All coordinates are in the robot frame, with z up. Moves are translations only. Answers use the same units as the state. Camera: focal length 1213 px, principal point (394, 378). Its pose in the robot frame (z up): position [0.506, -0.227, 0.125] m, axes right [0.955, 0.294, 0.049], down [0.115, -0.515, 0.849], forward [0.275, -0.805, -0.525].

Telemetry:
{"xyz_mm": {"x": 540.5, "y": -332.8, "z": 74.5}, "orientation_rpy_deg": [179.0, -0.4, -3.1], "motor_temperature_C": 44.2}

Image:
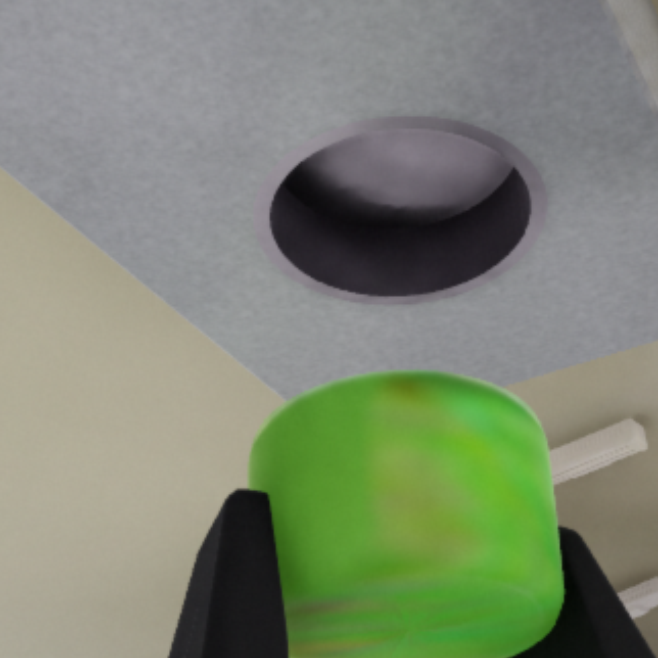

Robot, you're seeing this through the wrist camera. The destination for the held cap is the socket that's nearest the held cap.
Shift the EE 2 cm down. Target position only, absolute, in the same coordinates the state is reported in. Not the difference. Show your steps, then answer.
Now at {"x": 540.5, "y": -332.8, "z": 74.5}
Move by {"x": 0.0, "y": 0.0, "z": -20.0}
x: 540.5 + 0.0 = 540.5
y: -332.8 + 0.0 = -332.8
z: 74.5 - 20.0 = 54.5
So: {"x": 540.5, "y": -332.8, "z": 54.5}
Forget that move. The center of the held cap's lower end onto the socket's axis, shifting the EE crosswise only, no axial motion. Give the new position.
{"x": 544.2, "y": -337.7, "z": 74.5}
